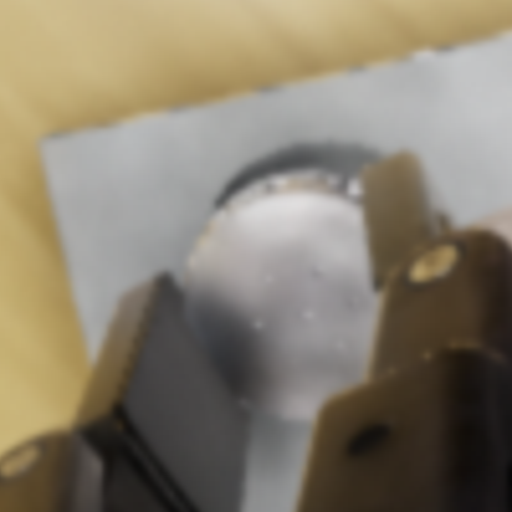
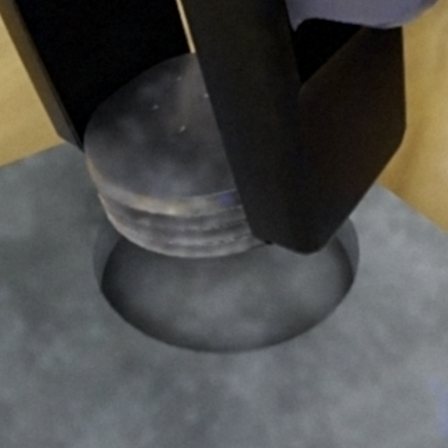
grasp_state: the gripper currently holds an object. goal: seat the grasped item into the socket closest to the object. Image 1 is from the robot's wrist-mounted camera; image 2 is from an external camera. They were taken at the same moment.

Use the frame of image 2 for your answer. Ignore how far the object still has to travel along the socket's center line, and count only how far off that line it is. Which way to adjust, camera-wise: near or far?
Near.
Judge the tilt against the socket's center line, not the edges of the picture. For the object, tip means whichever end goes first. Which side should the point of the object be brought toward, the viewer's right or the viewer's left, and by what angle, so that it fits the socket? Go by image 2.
The viewer's left, 8°
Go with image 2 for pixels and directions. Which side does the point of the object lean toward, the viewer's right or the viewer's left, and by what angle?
The viewer's right, 8°
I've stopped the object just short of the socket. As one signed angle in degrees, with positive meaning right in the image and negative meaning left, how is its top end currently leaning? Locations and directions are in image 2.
-8°
